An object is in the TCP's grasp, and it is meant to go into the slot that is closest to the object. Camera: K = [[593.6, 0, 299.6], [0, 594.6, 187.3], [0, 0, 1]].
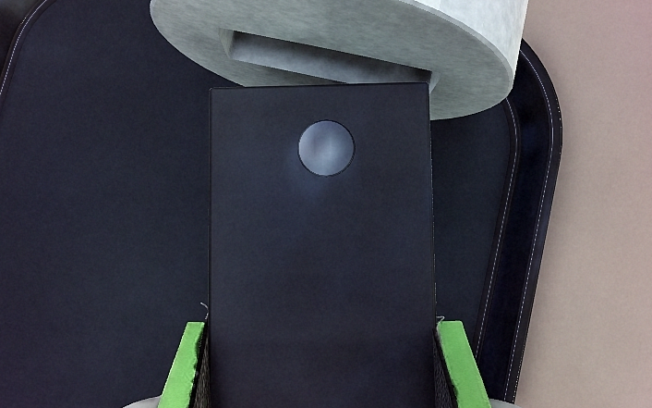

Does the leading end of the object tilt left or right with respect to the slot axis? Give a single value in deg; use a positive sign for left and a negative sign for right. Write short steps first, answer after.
Leading end at (318, 93)
50 mm back along its center line: (322, 274)
If it were straight, that would be at (279, 270)
The difference has a component of 43.1 px right
At about 3.71 px/mm, that's 43.1 / 3.71 = 11.6 mm
Its rear end leans asin(11.6 / 50) = 13° that way, so its leading end points left
Answer: 13
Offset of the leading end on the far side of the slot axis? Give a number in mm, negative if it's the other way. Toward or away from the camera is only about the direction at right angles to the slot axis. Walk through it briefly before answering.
Leading end at (318, 93), slot at (327, 64)
Gap along the axis ≈ 9.5 mm
Pushed straight in, it lands at (325, 61)
Its miss has a component of 3.1 px closer to the camera
Scale that way ≈ 1.19 px/mm
Offset = 3.1 / 1.19 = 2.6 mm
Answer: -2.6
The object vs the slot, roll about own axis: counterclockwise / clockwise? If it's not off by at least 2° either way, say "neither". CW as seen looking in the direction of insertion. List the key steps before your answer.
Across its leading end, its midline runs from (215, 96) to (423, 90)
Matched to the slot, that would run from (215, 95) to (422, 91)
So it's rolled about 1° counterclockwise
Answer: neither
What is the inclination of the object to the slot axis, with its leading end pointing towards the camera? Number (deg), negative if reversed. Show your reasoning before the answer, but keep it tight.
If it were straight, the object would be seen about 74° from end-on
It's seen about 75° from end-on
Its rear end leans 75 - 74 = 1° farther from the camera, so its leading end points closer to the camera
Answer: 1
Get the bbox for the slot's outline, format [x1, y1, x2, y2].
[214, 25, 444, 99]
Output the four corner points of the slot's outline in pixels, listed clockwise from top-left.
(214, 25), (444, 72), (426, 99), (227, 58)
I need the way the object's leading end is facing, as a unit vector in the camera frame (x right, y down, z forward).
[-0.02, -0.99, 0.10]
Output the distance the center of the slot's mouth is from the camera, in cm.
17.3 cm
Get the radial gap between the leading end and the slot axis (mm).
2.7 mm
